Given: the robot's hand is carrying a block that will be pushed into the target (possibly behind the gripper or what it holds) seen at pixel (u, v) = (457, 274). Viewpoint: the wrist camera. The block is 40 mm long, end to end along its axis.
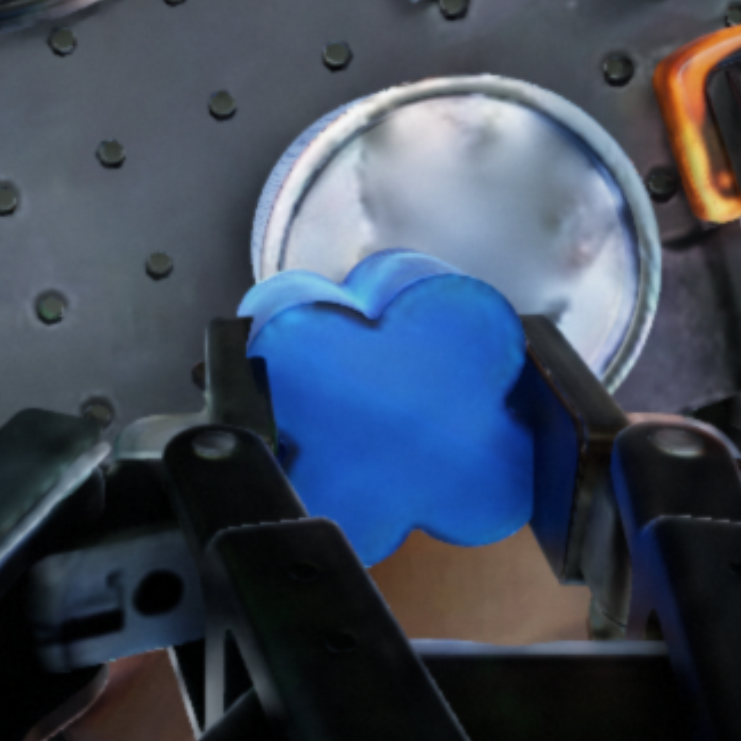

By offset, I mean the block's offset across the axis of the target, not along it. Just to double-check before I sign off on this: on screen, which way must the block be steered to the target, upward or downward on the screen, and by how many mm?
Upward, 15 mm
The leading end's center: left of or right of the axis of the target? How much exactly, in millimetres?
left, 16 mm
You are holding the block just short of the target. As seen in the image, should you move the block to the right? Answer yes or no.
Yes
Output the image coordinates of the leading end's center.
(356, 368)
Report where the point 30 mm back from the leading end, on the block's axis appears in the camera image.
(384, 409)
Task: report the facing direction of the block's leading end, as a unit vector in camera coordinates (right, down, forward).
[0.05, -0.14, 0.99]
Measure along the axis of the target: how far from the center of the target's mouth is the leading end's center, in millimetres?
Unclear when looking along the axis: probably 0 to 18 mm. A look from the side would settle it.
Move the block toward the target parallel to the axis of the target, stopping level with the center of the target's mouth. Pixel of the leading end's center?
(354, 366)
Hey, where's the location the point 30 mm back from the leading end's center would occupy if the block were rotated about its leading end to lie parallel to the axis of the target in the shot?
(383, 410)
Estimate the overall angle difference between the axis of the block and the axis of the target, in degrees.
0°
